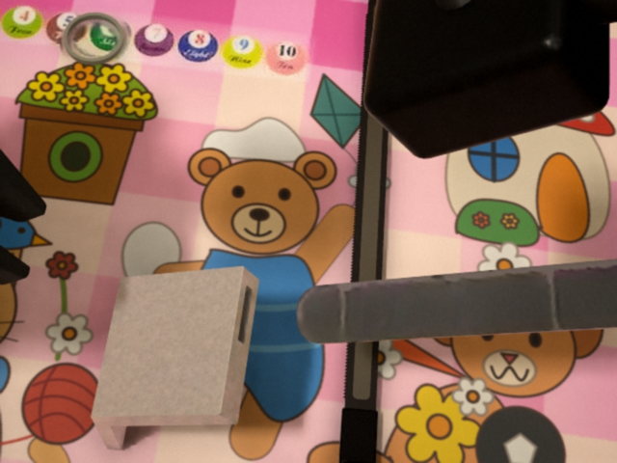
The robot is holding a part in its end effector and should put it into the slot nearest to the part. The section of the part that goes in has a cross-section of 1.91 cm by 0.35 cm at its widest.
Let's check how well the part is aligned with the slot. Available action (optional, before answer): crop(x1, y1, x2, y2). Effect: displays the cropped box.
crop(140, 110, 490, 460)
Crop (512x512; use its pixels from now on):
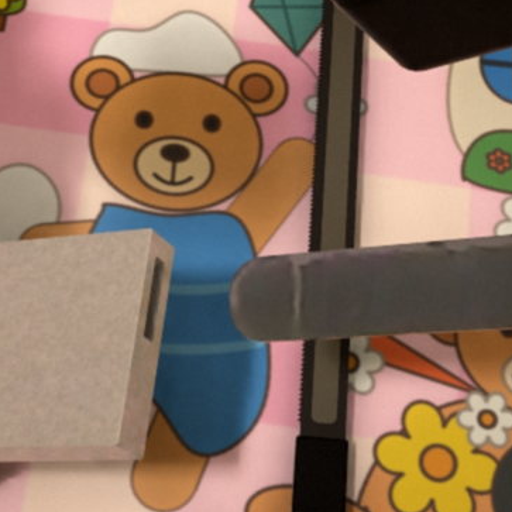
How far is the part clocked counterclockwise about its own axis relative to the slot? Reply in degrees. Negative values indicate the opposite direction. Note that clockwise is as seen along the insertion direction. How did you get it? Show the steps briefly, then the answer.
Across its leading end, its midline runs from [231, 327] to [232, 274]
Matched to the slot, that would run from [228, 325] to [235, 276]
So it's rolled about 15° counterclockwise
Answer: 15
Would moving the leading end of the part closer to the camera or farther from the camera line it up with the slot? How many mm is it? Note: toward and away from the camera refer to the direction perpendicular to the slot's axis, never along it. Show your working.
Leading end at [232, 300], slot at [154, 299]
Gap along the axis ≈ 19.0 mm
Pushed straight in, it lands at [159, 305]
Its miss has a component of 4.6 px farther from the camera
Scale that way ≈ 2.19 px/mm
Offset = 4.6 / 2.19 = 2.1 mm
Answer: Closer, 2.1 mm
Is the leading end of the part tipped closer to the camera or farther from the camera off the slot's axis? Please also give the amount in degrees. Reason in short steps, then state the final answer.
If it were straight, the part would be seen about 63° from end-on
It's seen about 62° from end-on
Its rear end leans 63 - 62 = 1° closer to the camera, so its leading end points farther from the camera
Answer: Farther, 1°
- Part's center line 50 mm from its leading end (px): [441, 285]
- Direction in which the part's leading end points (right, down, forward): [-0.89, 0.10, 0.45]
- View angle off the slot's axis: 60°
